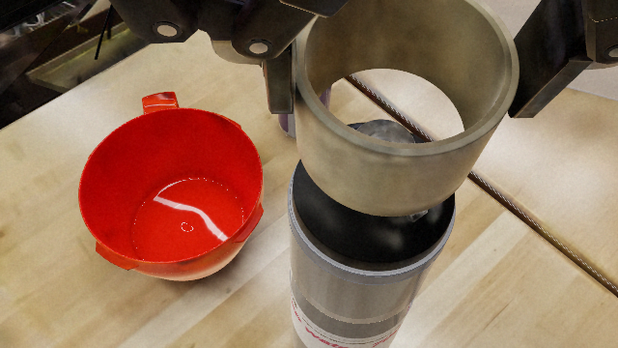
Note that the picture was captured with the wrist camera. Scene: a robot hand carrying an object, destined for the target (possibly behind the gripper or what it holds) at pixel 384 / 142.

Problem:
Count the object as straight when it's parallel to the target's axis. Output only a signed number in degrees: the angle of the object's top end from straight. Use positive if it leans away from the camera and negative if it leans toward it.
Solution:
-7

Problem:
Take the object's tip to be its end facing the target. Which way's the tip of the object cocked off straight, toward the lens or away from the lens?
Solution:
Away
